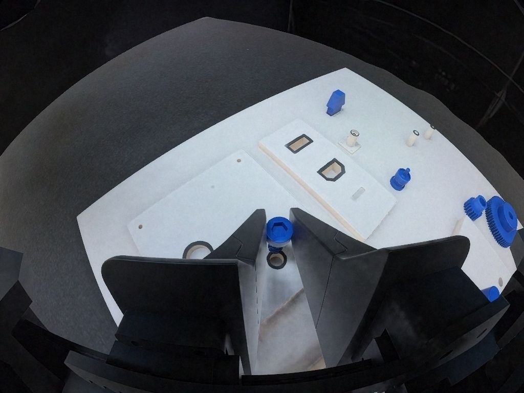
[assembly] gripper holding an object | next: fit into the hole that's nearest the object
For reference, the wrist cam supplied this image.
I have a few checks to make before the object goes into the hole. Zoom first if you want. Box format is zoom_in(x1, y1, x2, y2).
zoom_in(240, 190, 340, 290)
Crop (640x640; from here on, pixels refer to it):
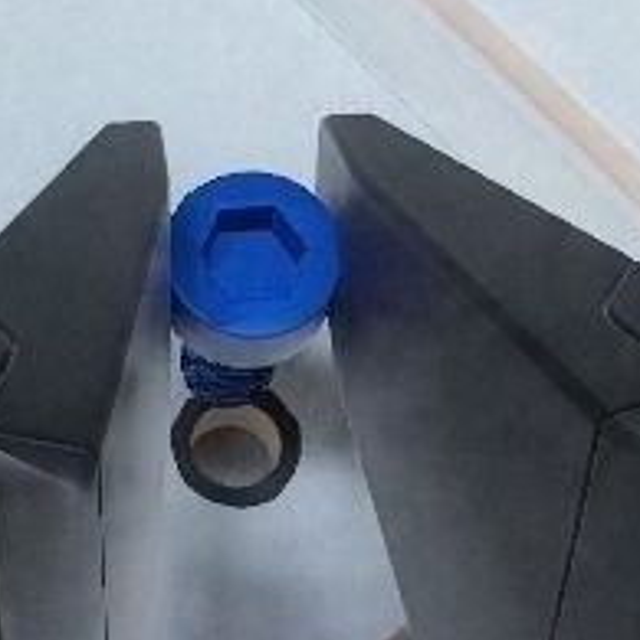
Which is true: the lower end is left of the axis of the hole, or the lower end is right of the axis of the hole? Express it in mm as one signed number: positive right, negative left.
-2.7
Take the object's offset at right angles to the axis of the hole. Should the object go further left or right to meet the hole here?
right
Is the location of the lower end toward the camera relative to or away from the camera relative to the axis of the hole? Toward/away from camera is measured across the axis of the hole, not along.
away
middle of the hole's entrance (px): x=236, y=443
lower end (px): x=226, y=364
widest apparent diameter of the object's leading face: 94 px
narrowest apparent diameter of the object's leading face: 88 px
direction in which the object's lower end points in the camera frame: [0.00, 0.49, 0.87]
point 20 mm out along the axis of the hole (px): x=253, y=386
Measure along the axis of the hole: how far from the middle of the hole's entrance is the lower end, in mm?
Unclear from nearly end-on: about 11 to 26 mm. A look from the side would help.
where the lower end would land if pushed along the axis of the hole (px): x=216, y=406
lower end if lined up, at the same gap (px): x=248, y=404
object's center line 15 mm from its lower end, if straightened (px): x=239, y=308
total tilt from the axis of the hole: 1°
